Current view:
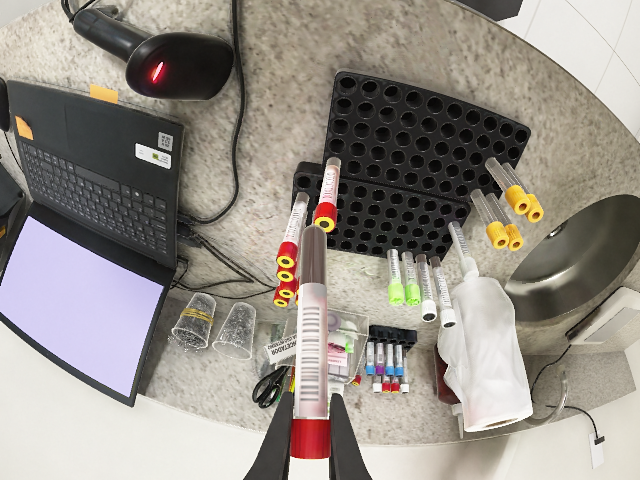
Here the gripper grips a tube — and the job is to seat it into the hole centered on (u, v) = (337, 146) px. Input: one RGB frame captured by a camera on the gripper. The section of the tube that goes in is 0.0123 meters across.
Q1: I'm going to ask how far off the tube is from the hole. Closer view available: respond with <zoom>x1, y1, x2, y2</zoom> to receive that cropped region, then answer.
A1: <zoom>180, 50, 460, 330</zoom>
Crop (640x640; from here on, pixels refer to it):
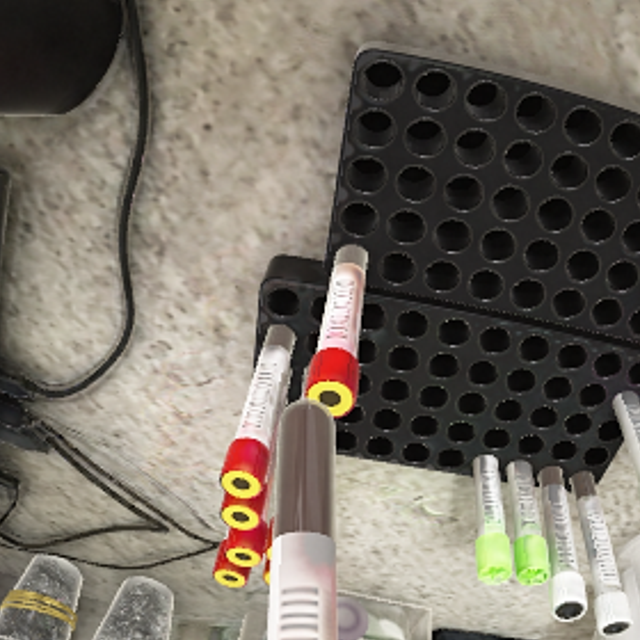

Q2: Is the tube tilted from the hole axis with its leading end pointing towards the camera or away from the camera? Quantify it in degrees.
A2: Towards, 9.7°

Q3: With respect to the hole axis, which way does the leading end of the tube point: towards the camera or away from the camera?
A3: Towards

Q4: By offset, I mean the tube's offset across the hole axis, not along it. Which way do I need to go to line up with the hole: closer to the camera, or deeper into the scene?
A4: Deeper into the scene.

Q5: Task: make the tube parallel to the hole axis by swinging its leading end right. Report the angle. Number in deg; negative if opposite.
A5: 7.0

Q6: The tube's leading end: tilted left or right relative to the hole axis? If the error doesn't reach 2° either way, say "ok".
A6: Left
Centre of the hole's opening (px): [359, 219]
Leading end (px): [307, 404]
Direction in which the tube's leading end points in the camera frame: [0.01, -0.81, 0.59]
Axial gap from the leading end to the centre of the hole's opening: 114.3 mm
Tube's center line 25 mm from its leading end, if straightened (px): [291, 487]
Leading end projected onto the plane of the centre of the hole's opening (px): [345, 206]
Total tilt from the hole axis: 12.0°
